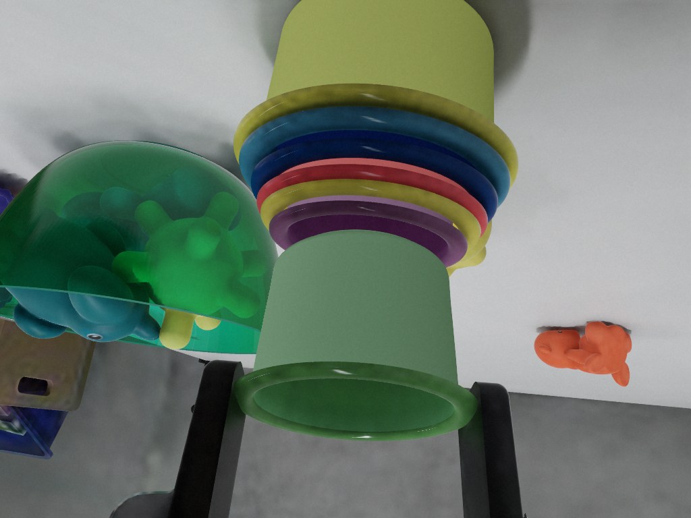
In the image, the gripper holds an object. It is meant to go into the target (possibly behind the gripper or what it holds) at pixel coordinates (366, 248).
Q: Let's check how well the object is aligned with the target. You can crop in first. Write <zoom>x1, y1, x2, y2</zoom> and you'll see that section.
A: <zoom>100, 0, 530, 430</zoom>
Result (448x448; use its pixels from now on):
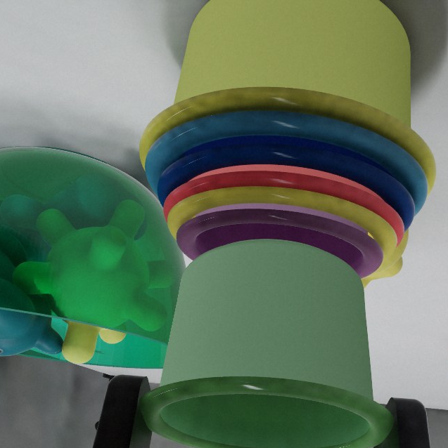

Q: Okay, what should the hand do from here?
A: Swing the object's tail end 3° to the left and 13° away from the viewer, pivoting on its leading end. Shift the object 20 mm away from the viewer. Then slide it straight in.

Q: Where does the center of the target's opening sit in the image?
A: (277, 258)

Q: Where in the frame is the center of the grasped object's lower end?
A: (272, 283)

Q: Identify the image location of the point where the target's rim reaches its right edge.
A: (364, 267)

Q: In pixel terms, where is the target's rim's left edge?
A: (192, 249)

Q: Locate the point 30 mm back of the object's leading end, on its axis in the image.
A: (265, 400)

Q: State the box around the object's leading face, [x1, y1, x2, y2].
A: [186, 234, 359, 320]

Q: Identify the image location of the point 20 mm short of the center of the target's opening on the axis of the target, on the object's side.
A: (270, 326)

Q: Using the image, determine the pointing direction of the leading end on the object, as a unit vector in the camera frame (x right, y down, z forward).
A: [0.06, -0.86, 0.51]

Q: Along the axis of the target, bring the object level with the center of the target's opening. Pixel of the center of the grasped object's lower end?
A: (277, 232)
